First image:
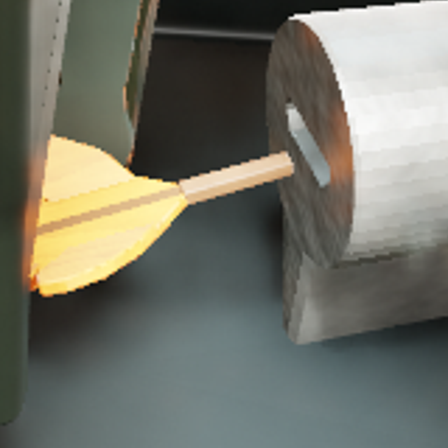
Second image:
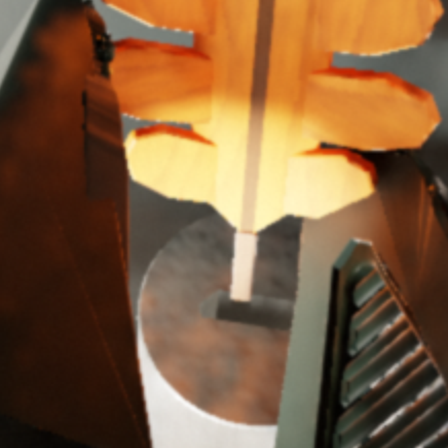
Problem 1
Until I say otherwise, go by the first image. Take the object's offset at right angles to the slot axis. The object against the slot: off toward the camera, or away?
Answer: toward the camera
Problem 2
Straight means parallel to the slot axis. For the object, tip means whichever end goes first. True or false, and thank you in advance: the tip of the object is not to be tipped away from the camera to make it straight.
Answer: False
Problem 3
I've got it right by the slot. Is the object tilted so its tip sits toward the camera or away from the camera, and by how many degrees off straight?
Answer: Tip toward the camera, 4.6°
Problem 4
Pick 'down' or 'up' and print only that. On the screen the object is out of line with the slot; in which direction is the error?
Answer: down
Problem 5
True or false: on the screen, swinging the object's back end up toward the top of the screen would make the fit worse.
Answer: False
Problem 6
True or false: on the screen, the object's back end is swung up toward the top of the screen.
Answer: False
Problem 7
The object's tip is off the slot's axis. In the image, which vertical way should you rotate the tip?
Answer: Down
